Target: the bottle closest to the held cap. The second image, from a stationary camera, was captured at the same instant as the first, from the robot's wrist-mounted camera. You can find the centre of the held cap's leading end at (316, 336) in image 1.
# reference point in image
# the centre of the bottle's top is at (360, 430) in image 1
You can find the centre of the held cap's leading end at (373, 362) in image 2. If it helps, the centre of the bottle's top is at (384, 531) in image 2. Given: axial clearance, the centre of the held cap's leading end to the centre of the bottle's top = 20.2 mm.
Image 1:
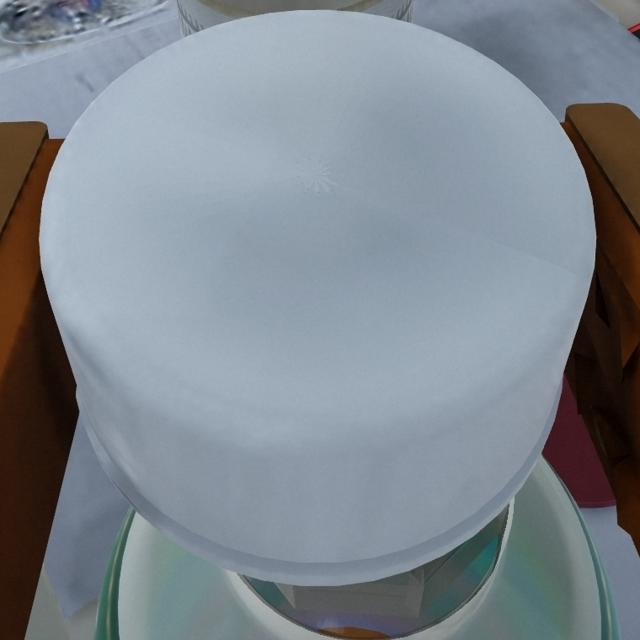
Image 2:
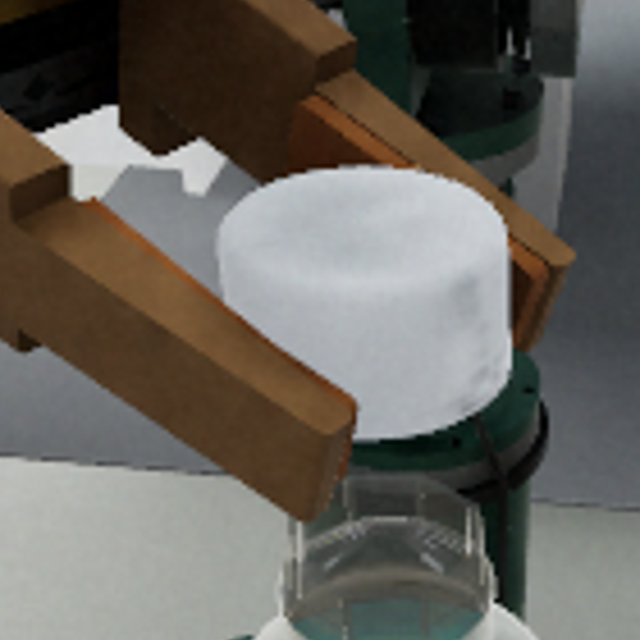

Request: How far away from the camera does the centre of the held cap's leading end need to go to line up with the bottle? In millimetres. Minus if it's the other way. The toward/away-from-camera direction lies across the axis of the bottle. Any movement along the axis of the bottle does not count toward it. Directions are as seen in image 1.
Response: 3.5
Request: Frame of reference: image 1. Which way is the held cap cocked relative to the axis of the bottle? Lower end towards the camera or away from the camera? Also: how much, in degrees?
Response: 0 degrees
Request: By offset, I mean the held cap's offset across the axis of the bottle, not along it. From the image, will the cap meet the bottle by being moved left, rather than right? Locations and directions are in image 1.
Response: No
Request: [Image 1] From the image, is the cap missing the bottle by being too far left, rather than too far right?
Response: Yes
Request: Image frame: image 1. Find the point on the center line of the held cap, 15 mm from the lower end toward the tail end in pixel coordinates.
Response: (315, 188)
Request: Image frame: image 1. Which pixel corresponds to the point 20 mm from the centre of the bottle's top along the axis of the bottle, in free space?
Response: (367, 293)
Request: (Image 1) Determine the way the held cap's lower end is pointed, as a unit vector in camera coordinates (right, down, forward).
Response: [0.02, 0.70, 0.71]
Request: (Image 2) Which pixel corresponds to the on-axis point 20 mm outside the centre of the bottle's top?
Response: (375, 387)
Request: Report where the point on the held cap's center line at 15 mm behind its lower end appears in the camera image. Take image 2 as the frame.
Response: (364, 232)
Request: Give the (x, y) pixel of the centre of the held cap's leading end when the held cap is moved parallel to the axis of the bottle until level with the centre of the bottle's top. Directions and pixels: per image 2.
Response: (382, 506)
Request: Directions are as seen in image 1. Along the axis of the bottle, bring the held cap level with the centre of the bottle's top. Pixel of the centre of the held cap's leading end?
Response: (318, 470)
